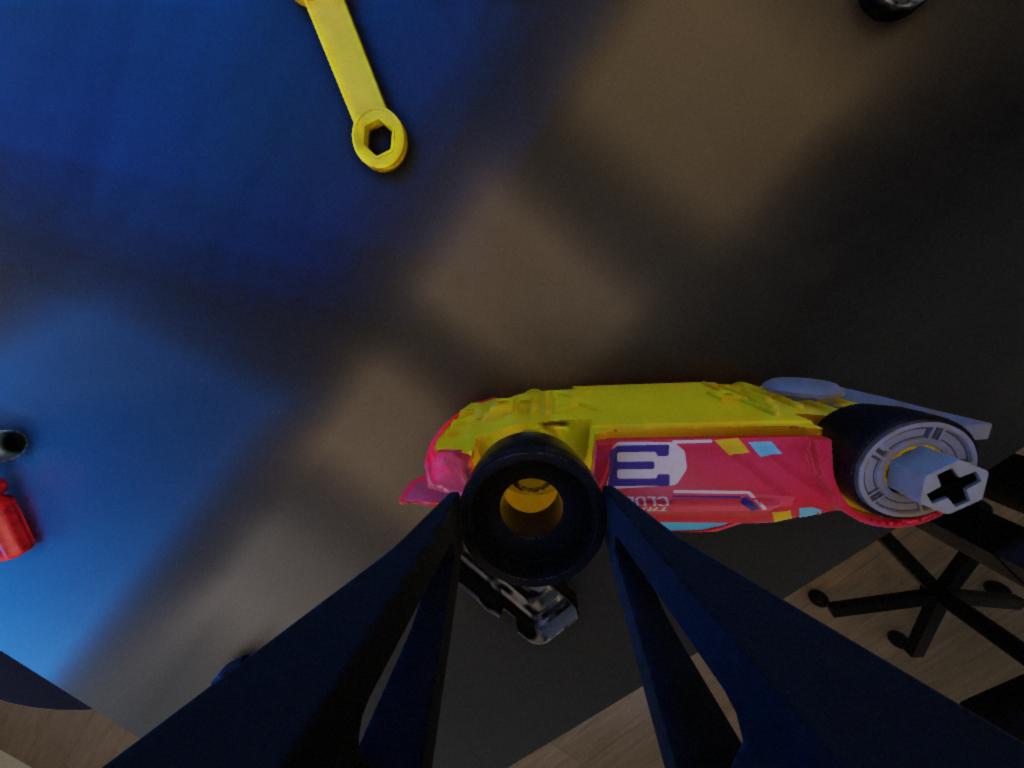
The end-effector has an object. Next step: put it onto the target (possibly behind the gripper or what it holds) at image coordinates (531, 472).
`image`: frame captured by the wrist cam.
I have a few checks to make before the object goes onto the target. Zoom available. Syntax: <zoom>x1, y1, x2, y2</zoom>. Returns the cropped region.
<zoom>430, 400, 620, 590</zoom>
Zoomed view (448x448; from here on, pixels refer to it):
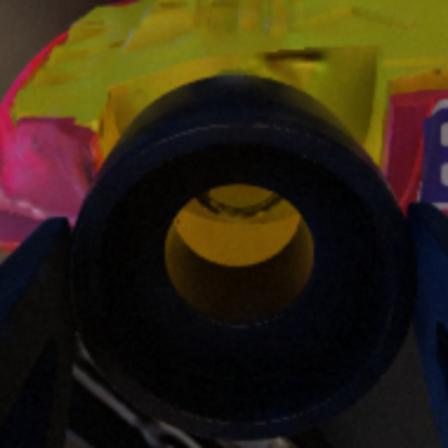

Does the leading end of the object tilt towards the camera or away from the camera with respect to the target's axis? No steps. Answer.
Away
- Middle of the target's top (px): [238, 170]
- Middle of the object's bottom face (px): [236, 204]
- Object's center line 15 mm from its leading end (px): [239, 254]
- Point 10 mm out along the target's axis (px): [237, 200]
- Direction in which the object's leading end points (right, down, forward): [0.03, -0.15, 0.99]
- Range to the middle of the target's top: 13.5 cm
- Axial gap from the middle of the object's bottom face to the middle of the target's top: 10.7 mm
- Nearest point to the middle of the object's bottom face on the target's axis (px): [237, 203]
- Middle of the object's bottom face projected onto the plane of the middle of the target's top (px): [237, 171]
